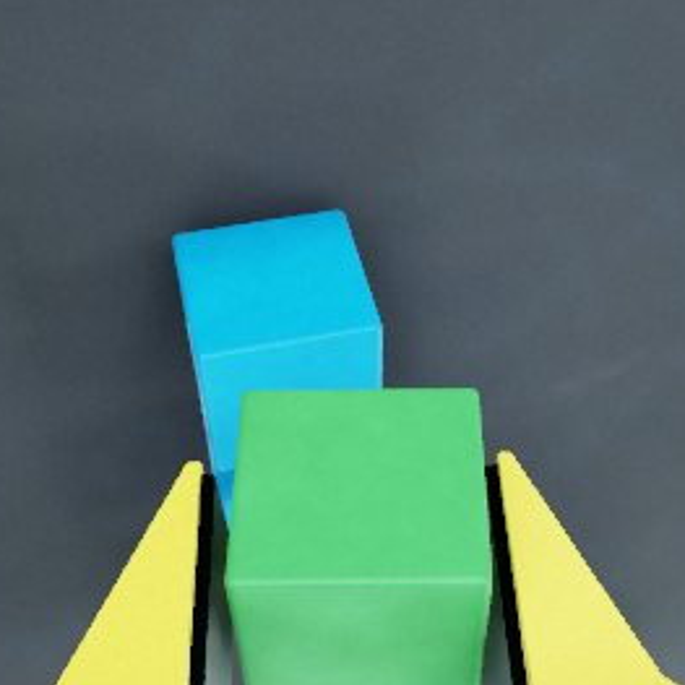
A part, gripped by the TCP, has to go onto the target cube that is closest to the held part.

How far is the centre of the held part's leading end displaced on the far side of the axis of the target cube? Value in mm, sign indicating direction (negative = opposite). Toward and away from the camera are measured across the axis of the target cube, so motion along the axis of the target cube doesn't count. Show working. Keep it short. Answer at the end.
Leading end at [362, 459], target cube at [295, 405]
Gap along the axis ≈ 31.7 mm
Pushed straight on, it lands at [314, 297]
Its miss has a component of 98.5 px nearer to the camera
Scale that way ≈ 4.24 px/mm
Offset = 98.5 / 4.24 = 23.2 mm
So: -23.2
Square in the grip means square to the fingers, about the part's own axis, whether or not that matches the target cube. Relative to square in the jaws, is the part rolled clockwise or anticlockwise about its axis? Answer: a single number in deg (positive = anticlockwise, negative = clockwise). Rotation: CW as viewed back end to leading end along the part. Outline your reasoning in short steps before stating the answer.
Across its leading end, its midline runs from [251, 460] to [472, 458]
Square in the fingers, that would run from [251, 460] to [472, 459]
So it's rolled about 0°
So: 0
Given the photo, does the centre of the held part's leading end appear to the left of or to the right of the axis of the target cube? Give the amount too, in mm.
Right, 7.5 mm
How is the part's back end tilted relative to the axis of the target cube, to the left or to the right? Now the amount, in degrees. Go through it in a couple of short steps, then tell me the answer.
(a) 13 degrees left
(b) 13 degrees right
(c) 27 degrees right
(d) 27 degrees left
Leading end at [362, 459]
20 mm back along its center line: [361, 583]
If it were straight, that would be at [397, 582]
The difference has a component of 35.6 px to the left
At about 7.95 px/mm, that's 35.6 / 7.95 = 4.5 mm
Its back end leans asin(4.5 / 20) = 13° that way, so its leading end points to the right
So: a
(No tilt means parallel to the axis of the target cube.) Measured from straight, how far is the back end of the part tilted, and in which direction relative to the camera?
3°, toward the camera
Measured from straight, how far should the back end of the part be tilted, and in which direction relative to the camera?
3°, away from the camera
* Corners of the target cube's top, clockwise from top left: [194, 359], [384, 327], [382, 445], [214, 475]
